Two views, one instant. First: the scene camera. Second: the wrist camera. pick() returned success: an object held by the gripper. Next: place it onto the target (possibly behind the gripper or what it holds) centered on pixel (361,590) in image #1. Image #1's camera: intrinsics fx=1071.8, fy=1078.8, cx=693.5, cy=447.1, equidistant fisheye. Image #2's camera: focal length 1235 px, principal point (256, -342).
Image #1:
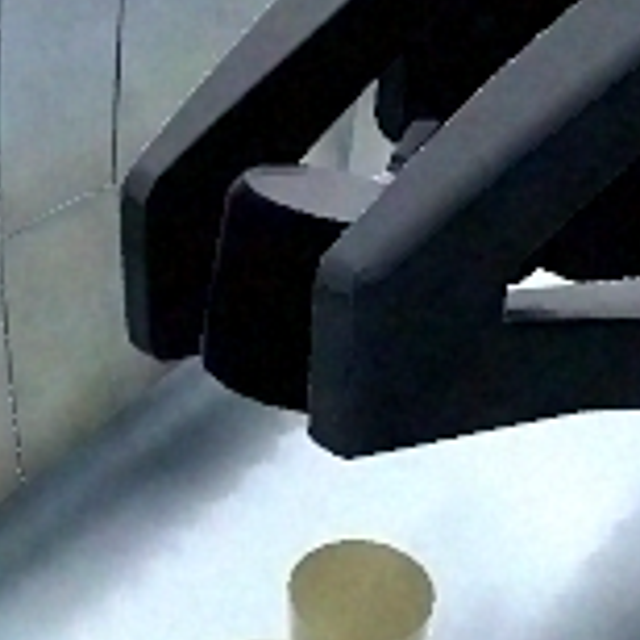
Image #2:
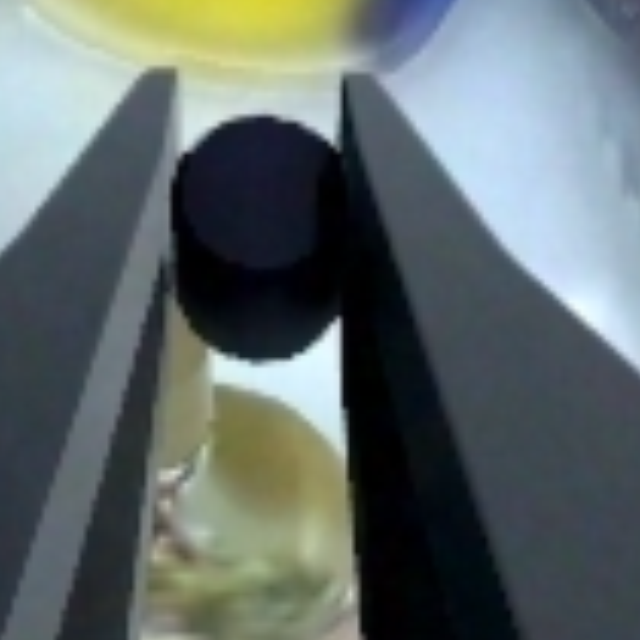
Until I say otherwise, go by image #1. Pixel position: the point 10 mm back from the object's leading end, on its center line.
(323, 245)
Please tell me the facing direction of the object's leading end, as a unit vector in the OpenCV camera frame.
[-0.33, 0.86, 0.39]
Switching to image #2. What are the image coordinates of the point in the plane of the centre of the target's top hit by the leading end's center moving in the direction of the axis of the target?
(257, 374)
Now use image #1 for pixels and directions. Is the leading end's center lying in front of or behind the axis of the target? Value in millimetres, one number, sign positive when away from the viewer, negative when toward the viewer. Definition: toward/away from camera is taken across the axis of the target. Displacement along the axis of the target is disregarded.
8.7
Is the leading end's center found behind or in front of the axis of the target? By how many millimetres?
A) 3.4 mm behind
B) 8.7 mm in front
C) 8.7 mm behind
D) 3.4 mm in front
C
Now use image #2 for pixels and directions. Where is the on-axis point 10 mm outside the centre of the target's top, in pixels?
(149, 263)
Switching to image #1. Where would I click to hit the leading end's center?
(296, 371)
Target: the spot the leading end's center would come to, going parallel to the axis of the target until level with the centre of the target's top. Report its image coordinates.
(288, 509)
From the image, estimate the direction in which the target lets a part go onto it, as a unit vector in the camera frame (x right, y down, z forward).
[-0.27, 0.79, 0.55]
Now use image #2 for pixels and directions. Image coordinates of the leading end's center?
(259, 275)
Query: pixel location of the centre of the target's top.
(151, 335)
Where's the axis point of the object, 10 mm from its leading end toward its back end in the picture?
(261, 214)
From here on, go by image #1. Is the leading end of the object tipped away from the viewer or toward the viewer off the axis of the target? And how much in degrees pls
toward, 8.8°
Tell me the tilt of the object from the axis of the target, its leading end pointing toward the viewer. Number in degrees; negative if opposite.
8.8
